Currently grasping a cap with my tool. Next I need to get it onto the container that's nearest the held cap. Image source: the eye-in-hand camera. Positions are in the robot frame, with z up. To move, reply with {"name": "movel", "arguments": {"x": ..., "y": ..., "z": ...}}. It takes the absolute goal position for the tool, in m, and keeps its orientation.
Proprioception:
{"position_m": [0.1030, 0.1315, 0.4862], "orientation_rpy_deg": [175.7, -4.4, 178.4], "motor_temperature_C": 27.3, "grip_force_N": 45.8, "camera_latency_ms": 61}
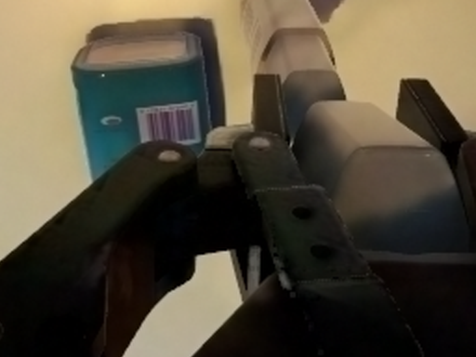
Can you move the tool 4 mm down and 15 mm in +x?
{"name": "movel", "arguments": {"x": 0.1180, "y": 0.1315, "z": 0.4822}}
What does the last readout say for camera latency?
61 ms
